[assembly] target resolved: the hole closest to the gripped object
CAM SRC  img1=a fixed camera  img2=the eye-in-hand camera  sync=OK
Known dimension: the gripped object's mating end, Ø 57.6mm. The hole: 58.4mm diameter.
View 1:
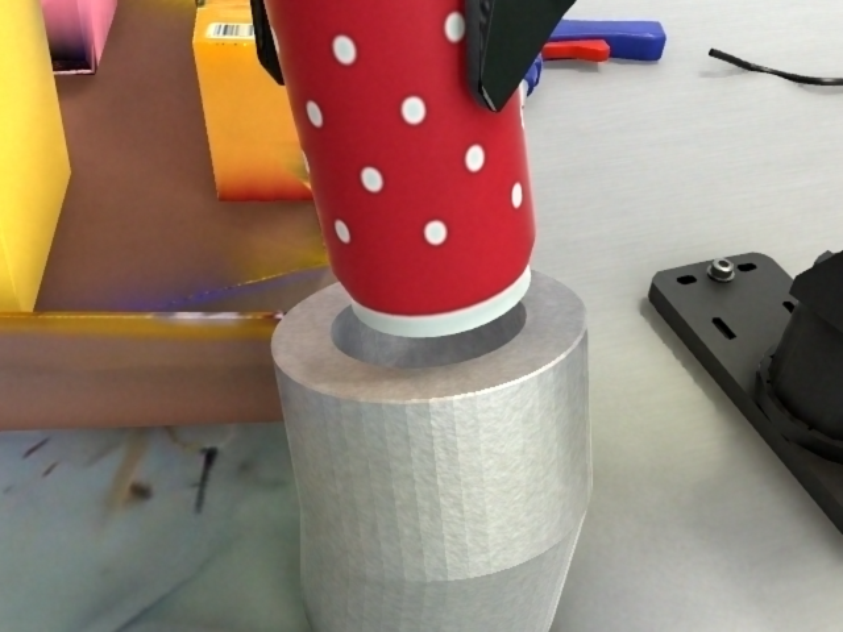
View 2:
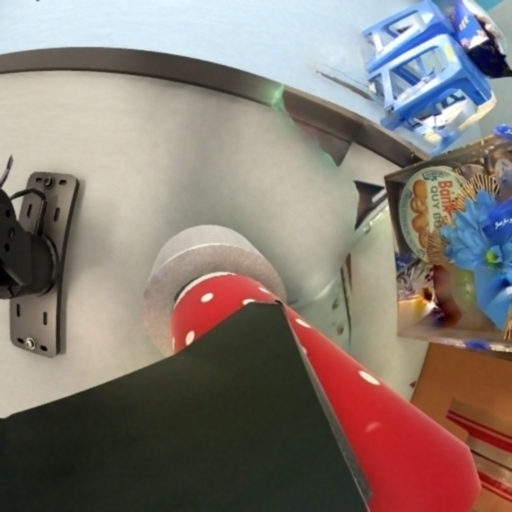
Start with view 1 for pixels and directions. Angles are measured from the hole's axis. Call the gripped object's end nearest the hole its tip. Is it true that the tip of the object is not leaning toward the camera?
Yes
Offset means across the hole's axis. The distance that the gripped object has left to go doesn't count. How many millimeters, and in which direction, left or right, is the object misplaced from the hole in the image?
4.6 mm, right
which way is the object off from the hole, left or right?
right
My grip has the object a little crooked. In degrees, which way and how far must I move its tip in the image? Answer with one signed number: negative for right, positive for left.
4°
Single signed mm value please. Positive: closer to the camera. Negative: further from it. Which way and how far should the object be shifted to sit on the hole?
-7.4
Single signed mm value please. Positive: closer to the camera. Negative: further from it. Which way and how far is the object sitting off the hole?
7.4
